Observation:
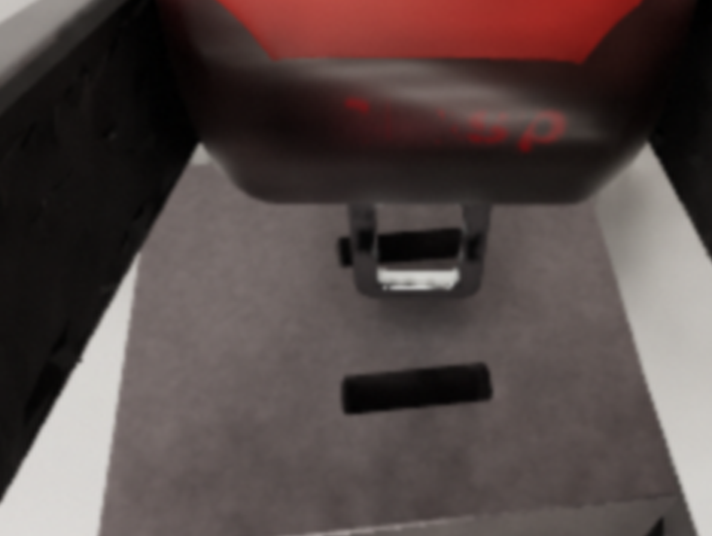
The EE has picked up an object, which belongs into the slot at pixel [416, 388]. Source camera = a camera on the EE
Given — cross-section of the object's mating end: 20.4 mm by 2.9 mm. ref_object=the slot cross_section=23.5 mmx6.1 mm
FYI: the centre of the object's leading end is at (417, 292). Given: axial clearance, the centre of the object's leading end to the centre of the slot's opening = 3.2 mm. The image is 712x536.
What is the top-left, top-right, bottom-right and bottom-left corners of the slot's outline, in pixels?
(340, 376), (487, 361), (493, 399), (342, 415)
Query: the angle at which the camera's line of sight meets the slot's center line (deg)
21
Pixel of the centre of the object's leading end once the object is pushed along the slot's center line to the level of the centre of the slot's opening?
(417, 301)
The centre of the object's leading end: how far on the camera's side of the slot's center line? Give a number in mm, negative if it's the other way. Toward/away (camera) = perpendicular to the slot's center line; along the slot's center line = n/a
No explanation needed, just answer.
-15
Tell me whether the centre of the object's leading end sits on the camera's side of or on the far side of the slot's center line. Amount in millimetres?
15 mm to the far side
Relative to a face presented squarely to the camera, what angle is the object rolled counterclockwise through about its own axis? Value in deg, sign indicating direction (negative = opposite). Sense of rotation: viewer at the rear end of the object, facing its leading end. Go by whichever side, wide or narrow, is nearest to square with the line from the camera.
+1
